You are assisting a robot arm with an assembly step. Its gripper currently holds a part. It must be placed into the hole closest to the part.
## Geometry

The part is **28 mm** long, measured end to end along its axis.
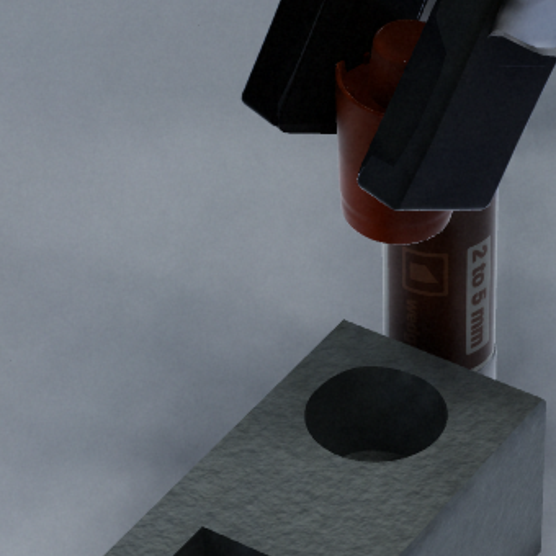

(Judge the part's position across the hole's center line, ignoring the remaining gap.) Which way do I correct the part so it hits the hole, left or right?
left

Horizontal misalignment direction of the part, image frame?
right

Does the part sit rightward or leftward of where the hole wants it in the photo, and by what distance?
Rightward, 3.2 mm

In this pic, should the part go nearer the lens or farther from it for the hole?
Farther

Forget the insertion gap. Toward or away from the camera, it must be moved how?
Away from the camera

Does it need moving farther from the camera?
Yes.

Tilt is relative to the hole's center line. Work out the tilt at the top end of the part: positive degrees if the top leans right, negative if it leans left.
+4°

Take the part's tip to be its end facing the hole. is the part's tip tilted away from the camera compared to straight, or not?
yes
